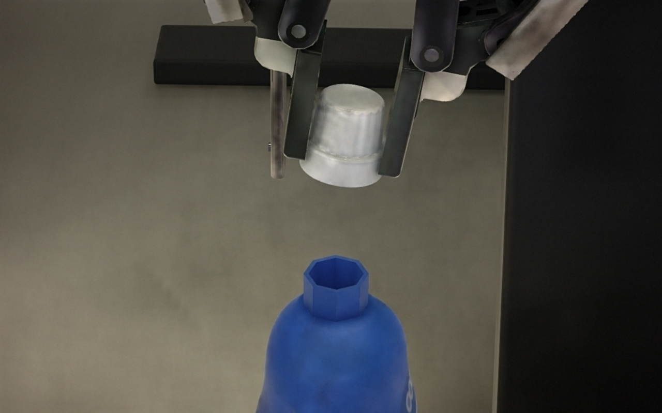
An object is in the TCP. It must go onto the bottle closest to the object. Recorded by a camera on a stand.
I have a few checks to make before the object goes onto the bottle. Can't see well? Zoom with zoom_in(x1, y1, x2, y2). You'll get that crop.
zoom_in(210, 0, 540, 330)
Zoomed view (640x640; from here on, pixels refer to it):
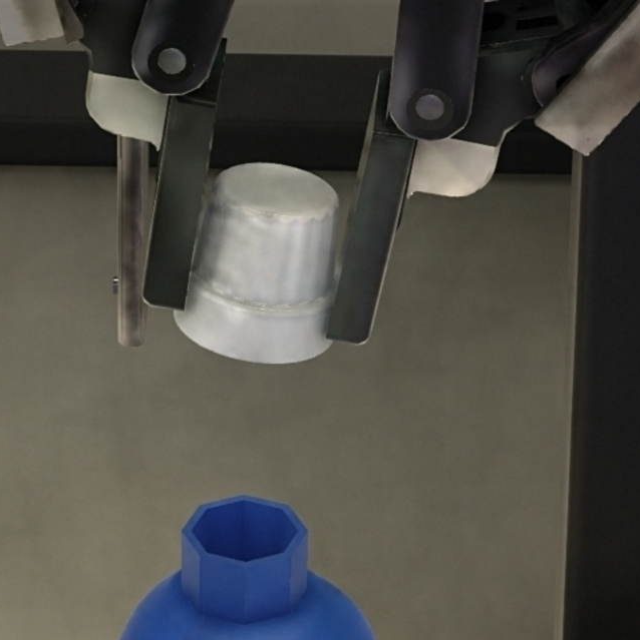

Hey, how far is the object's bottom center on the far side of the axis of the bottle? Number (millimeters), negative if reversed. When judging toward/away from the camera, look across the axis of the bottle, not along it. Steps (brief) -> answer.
Bottom at (253, 326), bottle at (244, 529)
Gap along the axis ≈ 35.9 mm
Pushed straight on, it lands at (252, 520)
Its miss has a component of 9.5 px farther from the camera
Scale that way ≈ 3.64 px/mm
Offset = 9.5 / 3.64 = 2.6 mm
So: 2.6

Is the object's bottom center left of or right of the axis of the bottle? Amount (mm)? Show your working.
Bottom at (253, 326), bottle at (244, 529)
Gap along the axis ≈ 35.9 mm
Pushed straight on, it lands at (252, 520)
Its miss has a component of 8.6 px right
Scale that way ≈ 6.4 px/mm
Offset = 8.6 / 6.4 = 1.3 mm
So: right, 1.3 mm

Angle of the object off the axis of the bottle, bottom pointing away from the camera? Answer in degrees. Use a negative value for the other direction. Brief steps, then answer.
If it were straight, the object would be seen about 58° from end-on
It's seen about 63° from end-on
Its back end leans 63 - 58 = 5° farther from the camera, so its bottom points closer to the camera
So: -5

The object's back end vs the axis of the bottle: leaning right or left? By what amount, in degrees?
right, 9°

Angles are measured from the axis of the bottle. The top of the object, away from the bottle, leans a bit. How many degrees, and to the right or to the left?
9° to the right

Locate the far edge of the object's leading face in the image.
(252, 288)

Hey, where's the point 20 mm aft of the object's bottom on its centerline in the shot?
(274, 209)

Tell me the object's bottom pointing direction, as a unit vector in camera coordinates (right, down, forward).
[-0.15, 0.87, 0.48]

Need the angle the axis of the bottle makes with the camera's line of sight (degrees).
55°
